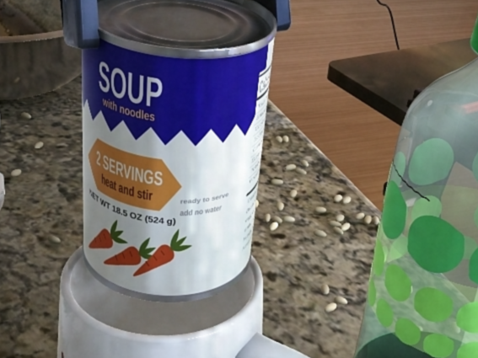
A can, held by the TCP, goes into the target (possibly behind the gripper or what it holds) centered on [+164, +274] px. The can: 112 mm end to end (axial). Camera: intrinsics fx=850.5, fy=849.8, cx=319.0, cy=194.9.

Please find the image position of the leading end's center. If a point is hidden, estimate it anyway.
[168, 250]

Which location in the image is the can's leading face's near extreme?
[166, 302]

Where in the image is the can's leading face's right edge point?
[250, 253]

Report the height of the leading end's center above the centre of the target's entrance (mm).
6.3 mm

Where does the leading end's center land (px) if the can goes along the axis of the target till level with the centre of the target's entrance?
[167, 262]

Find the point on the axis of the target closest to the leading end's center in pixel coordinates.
[164, 263]

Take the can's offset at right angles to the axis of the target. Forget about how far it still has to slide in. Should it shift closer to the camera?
Yes

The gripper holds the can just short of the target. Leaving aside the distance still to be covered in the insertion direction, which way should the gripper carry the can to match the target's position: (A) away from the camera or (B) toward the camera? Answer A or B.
B

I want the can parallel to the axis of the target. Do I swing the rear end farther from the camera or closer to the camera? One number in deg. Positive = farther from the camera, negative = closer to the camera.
0
